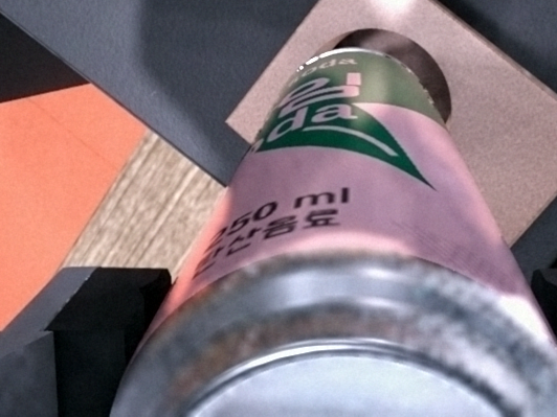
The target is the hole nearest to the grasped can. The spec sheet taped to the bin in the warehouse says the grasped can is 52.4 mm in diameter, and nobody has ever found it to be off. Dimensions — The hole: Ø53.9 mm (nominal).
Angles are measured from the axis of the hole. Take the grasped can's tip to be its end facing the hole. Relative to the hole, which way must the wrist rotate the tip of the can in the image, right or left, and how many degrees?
Right, 10 degrees
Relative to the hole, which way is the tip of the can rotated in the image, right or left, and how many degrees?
Left, 10 degrees
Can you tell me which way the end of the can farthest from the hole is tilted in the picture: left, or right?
Right
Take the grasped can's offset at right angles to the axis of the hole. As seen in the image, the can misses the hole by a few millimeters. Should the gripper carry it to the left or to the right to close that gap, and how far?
To the right, 3.7 mm
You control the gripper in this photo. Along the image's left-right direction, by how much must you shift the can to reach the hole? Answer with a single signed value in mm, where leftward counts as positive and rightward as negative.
-3.7 mm
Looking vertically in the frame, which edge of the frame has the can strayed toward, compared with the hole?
The bottom edge
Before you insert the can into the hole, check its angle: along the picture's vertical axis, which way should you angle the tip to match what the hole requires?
Down
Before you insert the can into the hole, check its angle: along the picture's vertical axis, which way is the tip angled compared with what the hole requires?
Up
